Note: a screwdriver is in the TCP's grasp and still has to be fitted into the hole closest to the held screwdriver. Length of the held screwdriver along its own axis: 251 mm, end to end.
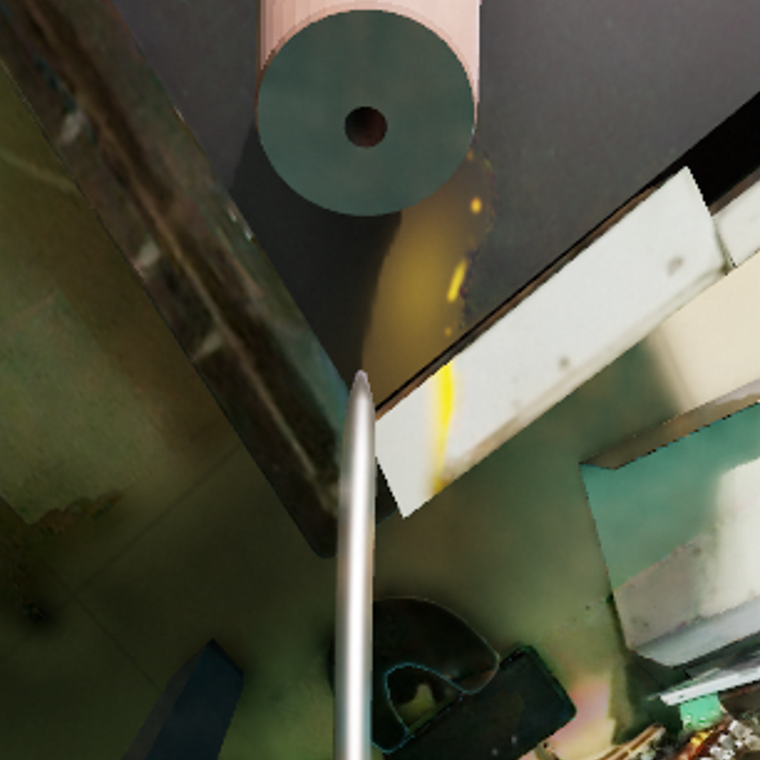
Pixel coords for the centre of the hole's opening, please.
(365, 127)
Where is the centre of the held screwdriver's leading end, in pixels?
(360, 374)
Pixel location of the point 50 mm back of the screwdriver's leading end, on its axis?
(356, 728)
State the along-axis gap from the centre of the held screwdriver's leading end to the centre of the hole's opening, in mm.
32.6 mm
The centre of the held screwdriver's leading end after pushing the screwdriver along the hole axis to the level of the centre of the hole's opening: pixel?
(365, 128)
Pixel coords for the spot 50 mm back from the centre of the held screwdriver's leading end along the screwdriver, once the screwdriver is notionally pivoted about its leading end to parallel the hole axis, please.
(354, 737)
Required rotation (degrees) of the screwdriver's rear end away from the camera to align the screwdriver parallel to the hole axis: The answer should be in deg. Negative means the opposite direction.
8
